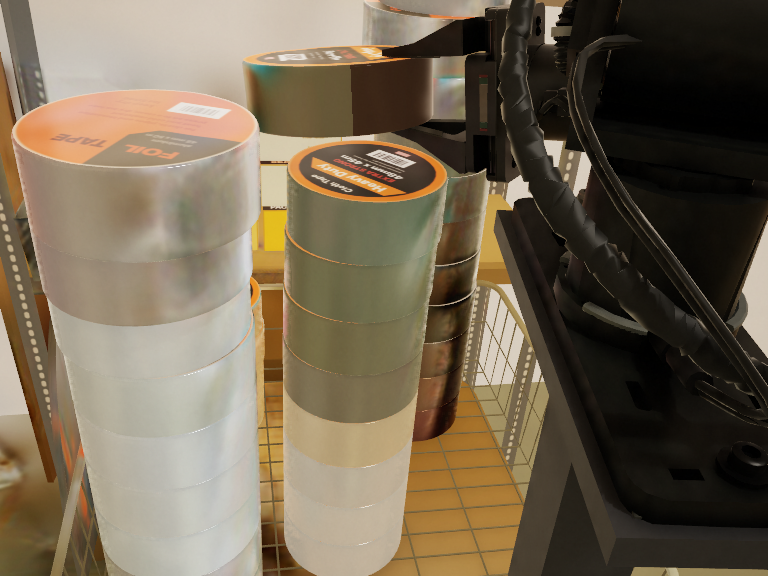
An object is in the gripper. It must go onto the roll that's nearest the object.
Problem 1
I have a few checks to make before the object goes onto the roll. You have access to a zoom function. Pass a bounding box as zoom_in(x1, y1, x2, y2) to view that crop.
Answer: zoom_in(80, 0, 520, 440)
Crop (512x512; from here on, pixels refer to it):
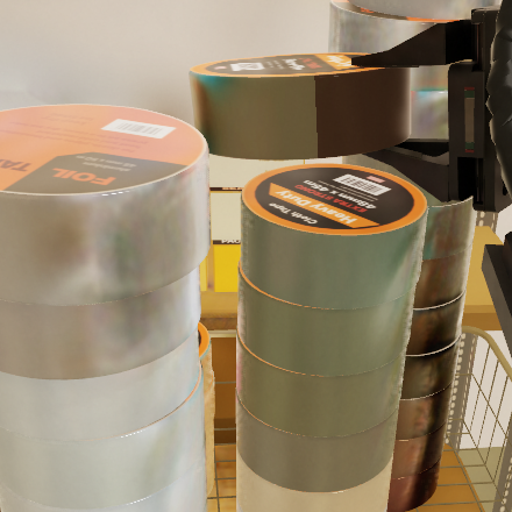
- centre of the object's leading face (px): [304, 138]
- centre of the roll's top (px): [334, 195]
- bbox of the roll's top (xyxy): [241, 163, 427, 235]
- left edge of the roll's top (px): [241, 190]
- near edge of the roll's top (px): [334, 234]
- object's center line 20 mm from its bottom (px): [302, 105]
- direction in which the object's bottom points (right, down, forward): [0.03, 0.92, 0.40]
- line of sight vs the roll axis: 68 deg
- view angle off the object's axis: 80 deg
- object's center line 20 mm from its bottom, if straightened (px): [305, 106]
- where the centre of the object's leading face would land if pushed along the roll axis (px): [301, 203]
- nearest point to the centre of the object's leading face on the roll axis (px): [338, 132]
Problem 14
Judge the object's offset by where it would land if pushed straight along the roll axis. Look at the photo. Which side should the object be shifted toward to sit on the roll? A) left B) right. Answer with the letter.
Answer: B
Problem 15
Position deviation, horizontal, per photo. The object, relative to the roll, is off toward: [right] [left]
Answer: Left
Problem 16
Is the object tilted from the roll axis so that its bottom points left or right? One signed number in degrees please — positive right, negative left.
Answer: 6
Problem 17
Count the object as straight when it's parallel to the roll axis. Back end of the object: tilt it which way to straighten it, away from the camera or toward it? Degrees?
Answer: Toward the camera, 8°
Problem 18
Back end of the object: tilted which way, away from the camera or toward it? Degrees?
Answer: Away from the camera, 8°
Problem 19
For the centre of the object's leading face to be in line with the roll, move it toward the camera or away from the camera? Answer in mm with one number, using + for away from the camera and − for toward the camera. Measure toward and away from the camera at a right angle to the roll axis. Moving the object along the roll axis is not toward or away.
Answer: 17.1
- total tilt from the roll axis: 10 deg
